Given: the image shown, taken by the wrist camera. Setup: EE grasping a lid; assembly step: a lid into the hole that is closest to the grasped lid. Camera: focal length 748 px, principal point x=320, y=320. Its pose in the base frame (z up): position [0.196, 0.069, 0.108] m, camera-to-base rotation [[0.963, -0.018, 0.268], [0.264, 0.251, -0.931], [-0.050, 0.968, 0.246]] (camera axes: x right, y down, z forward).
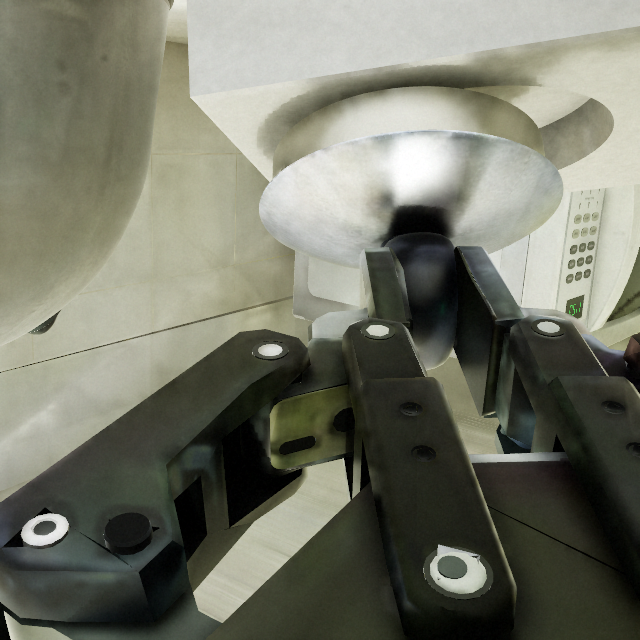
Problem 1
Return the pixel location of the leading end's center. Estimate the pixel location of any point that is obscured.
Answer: x=405, y=165
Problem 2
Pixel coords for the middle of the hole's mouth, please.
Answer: x=458, y=151
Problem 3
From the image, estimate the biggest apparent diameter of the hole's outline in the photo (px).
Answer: 302 px
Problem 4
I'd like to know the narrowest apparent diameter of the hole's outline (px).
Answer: 104 px
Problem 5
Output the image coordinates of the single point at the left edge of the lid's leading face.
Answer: x=276, y=179
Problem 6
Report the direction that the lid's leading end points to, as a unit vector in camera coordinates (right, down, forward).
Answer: [-0.02, -0.95, 0.30]
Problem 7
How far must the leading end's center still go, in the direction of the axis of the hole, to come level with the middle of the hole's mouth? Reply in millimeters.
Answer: 8 mm
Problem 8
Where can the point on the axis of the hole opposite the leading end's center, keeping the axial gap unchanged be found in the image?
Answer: x=461, y=178
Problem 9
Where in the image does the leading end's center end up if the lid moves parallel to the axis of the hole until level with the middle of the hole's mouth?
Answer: x=403, y=137
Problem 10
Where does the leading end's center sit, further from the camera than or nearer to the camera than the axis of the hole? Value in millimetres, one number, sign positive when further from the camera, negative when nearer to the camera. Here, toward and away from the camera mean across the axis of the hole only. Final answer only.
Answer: -15
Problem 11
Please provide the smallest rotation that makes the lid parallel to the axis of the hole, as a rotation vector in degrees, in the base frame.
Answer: [9, 4, -2]
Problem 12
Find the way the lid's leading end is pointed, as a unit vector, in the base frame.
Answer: [0.08, -0.52, -0.85]
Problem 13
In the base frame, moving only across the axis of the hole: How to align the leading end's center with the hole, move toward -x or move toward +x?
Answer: +x
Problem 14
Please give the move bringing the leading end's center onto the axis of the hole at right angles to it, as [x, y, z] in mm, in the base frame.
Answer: [19.3, -7.1, 3.0]
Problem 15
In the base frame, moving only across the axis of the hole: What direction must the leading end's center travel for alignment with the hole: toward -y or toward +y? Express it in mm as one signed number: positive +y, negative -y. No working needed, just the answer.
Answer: -7
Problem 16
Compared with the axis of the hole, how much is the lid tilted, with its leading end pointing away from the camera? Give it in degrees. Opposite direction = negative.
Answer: 10
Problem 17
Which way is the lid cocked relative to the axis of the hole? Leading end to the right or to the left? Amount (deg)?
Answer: right, 1°
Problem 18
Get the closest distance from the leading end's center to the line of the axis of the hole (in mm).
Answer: 21 mm
